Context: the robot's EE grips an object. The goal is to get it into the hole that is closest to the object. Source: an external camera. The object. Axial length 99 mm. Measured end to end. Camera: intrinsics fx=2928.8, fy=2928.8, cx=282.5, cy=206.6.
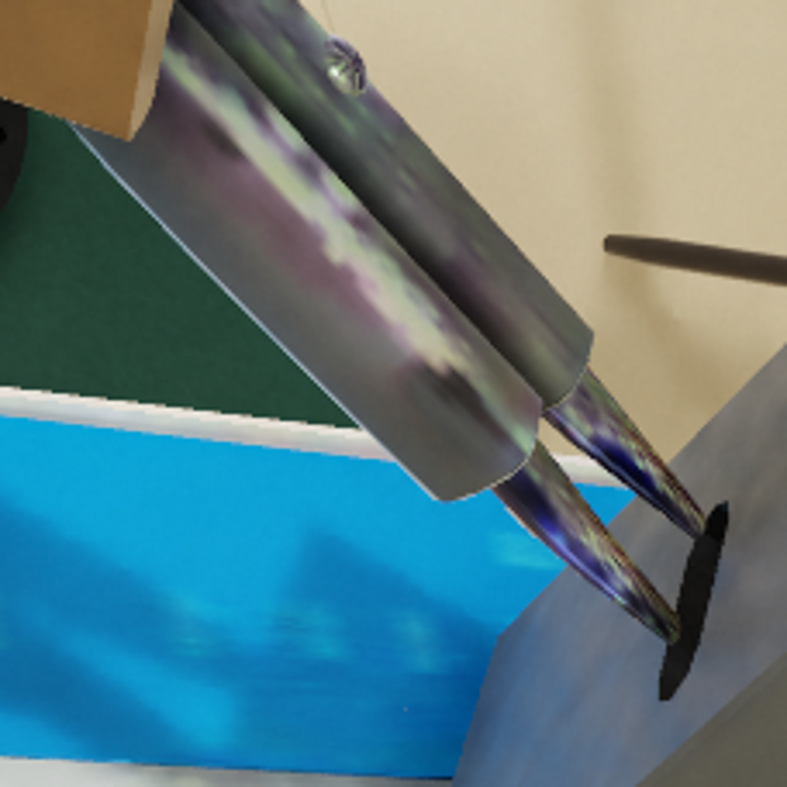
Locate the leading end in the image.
(689, 581)

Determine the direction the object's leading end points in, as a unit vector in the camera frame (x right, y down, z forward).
[0.65, 0.69, 0.31]

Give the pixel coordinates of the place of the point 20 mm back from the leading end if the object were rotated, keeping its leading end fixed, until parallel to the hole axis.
(435, 426)

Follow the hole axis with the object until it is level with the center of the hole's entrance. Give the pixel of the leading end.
(698, 587)

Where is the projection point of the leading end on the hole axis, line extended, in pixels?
(683, 593)

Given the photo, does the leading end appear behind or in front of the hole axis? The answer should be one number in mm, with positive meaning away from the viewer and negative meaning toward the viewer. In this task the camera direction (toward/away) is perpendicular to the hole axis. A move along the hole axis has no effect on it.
0.3

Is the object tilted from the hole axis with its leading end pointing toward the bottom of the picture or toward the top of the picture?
Down

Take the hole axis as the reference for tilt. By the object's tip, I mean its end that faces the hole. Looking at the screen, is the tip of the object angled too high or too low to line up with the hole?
Too low

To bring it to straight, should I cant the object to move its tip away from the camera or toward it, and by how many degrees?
Tip toward the camera, 13°

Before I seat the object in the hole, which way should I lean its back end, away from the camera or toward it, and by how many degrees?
Away from the camera, by 13 degrees.

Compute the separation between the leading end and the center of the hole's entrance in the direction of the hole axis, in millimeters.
0.8

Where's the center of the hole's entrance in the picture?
(693, 599)
